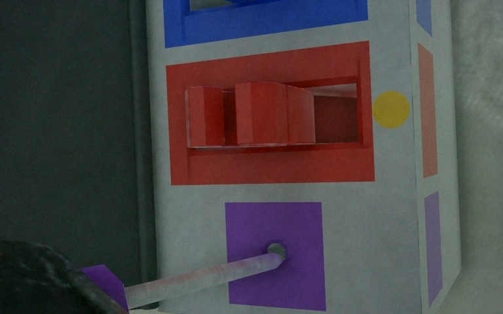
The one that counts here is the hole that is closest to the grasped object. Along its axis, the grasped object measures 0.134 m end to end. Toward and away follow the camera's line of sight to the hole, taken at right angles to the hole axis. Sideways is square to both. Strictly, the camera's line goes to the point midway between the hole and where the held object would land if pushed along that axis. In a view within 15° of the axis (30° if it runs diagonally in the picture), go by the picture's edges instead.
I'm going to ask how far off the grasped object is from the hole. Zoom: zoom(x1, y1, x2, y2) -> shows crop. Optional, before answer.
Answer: zoom(220, 210, 320, 310)
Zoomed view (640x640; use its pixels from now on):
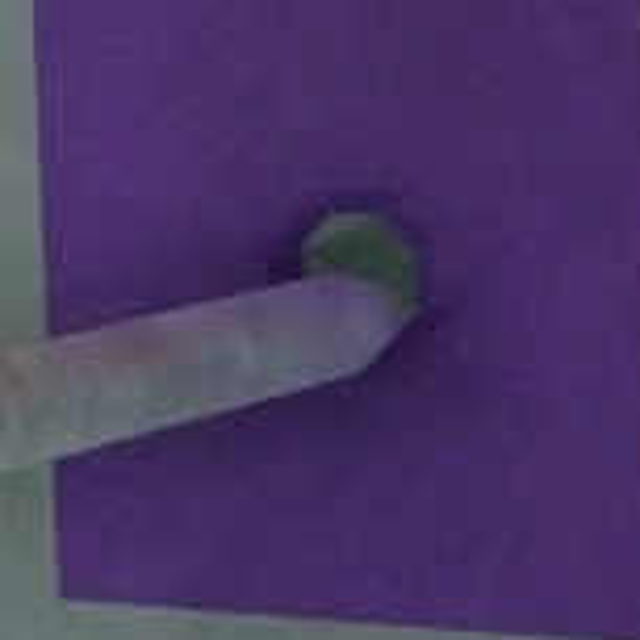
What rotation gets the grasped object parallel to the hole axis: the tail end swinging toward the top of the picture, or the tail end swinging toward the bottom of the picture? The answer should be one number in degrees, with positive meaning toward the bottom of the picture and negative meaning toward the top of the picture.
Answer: 6
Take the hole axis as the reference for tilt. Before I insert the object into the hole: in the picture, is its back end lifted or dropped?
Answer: Lifted
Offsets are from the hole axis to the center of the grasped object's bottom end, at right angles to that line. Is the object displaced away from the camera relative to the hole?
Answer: No
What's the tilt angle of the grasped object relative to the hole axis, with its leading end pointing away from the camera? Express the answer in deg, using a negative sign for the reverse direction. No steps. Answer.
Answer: -10
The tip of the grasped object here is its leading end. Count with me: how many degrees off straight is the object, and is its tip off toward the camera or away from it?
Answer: 10 degrees, toward the camera.
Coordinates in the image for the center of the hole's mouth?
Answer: (341,287)
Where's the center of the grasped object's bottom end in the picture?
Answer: (384,312)
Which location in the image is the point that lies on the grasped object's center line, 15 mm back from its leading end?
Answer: (204,359)
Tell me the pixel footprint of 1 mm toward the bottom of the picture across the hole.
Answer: 20.1
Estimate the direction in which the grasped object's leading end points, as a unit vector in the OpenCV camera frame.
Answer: [0.60, -0.01, 0.80]
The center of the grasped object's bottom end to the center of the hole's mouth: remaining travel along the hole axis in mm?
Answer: 1.5 mm
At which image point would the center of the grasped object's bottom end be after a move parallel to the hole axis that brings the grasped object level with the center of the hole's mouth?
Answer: (395,307)
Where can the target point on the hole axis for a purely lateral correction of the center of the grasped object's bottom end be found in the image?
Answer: (329,292)
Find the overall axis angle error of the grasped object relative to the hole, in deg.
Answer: 11
